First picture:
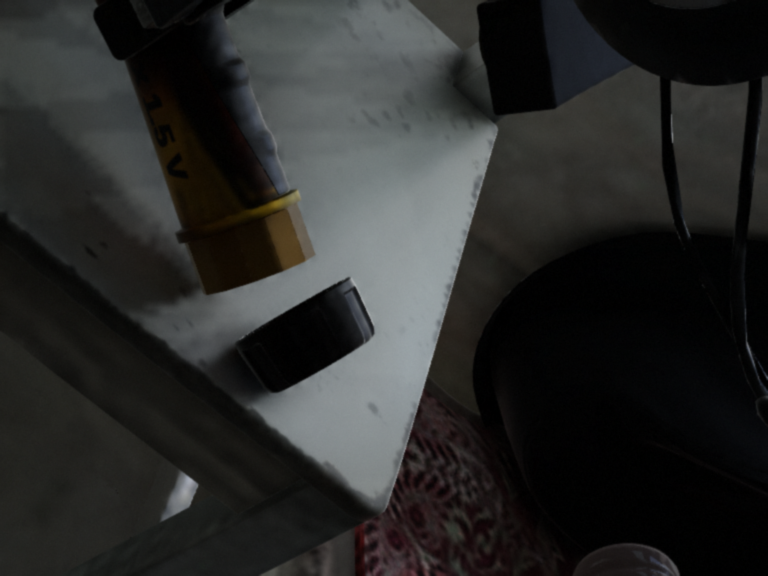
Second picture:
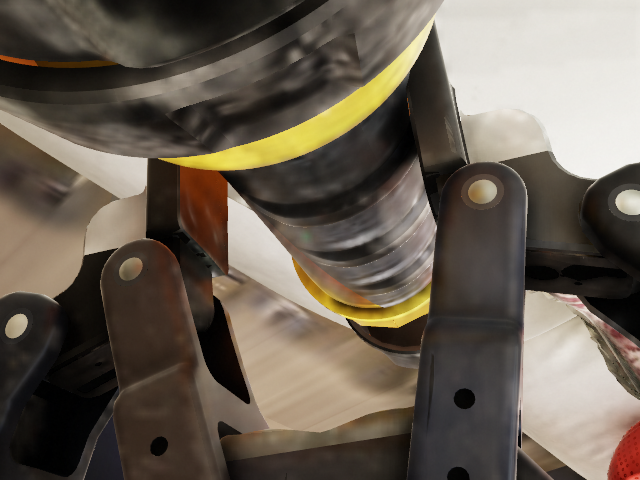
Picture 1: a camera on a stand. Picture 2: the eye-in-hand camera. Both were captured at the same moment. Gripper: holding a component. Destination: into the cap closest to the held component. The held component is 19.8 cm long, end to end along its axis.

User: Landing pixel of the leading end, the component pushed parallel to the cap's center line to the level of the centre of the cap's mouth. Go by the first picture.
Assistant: [282, 315]

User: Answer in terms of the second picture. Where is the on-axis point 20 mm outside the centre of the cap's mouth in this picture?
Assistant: [400, 256]

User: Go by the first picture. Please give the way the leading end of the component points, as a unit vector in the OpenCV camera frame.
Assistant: [0.33, 0.93, 0.12]

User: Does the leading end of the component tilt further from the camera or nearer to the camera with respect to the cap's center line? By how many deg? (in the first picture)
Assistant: Further, 6 deg

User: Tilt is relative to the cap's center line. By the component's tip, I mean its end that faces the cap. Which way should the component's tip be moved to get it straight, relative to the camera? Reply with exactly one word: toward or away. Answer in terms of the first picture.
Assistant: toward

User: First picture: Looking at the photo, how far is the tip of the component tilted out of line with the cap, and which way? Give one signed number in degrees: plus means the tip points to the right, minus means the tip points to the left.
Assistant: -10°

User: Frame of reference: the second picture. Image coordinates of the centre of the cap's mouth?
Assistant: [410, 282]

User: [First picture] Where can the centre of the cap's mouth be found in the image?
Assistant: [292, 309]

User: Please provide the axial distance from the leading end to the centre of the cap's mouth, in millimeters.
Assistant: 18.2 mm

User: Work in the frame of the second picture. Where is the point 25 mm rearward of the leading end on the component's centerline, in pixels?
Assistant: [372, 236]

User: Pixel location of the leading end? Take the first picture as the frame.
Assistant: [259, 274]

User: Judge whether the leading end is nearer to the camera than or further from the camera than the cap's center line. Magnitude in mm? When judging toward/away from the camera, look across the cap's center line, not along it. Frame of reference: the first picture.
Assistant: Nearer, 3.5 mm

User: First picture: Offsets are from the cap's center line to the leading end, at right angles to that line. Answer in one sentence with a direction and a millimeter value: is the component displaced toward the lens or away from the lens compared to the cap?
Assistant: It is displaced 3.5 mm toward the lens.

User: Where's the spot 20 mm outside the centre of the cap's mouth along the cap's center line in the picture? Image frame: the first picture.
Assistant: [266, 264]

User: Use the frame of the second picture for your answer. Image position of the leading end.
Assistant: [384, 259]

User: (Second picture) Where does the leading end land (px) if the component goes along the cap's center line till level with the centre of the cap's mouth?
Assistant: [395, 282]

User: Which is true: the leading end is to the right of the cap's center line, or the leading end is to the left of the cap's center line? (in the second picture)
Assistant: Left

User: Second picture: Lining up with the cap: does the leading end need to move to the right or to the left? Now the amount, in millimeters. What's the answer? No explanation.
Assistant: Right, 5.1 mm

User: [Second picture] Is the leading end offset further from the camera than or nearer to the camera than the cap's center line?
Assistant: Further

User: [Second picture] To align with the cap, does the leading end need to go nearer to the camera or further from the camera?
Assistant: Nearer
